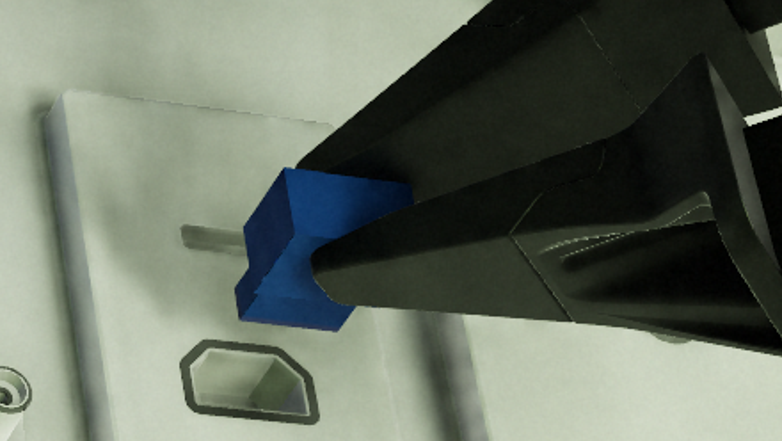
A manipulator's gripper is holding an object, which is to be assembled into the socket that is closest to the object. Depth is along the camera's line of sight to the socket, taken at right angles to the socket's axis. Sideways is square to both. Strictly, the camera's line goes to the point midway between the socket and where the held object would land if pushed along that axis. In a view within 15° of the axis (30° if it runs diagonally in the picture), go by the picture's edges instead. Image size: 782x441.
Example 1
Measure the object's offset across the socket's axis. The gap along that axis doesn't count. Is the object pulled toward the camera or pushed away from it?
pushed
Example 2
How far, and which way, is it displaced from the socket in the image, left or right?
2.1 mm left
